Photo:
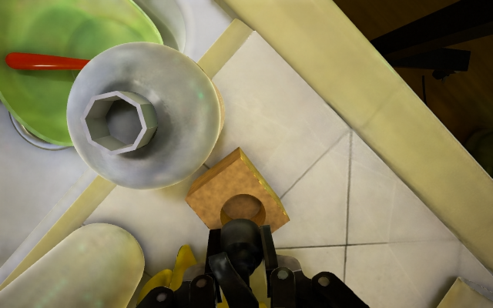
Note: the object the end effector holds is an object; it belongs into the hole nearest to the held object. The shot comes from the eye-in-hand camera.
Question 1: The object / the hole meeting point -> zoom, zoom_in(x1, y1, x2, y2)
zoom_in(150, 98, 360, 308)
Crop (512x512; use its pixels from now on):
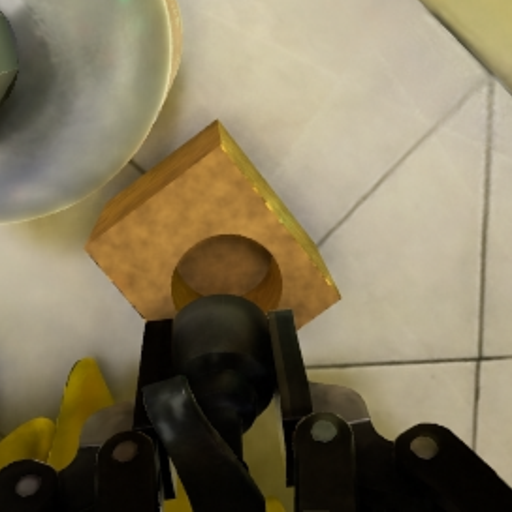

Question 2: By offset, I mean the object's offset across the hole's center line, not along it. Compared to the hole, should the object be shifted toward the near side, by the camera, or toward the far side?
Toward the near side, 5.7 mm.

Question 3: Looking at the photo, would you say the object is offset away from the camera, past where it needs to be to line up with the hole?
Yes

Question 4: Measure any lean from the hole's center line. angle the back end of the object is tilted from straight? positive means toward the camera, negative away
-16°

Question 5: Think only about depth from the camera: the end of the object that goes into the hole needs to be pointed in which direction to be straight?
Away from the camera

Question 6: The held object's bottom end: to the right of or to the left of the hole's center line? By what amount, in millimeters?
3.0 mm left

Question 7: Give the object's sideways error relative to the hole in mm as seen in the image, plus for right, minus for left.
-3.0 mm
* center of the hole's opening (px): (226, 287)
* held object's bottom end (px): (219, 332)
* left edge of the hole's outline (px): (170, 292)
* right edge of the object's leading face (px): (269, 328)
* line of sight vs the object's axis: 42°
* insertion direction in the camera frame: [-0.05, -0.18, 0.98]
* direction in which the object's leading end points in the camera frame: [-0.06, -0.44, 0.89]
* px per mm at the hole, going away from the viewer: 3.3
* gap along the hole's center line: 16.6 mm
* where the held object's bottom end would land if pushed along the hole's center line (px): (218, 306)
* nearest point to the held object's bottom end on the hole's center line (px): (229, 311)
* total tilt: 16°
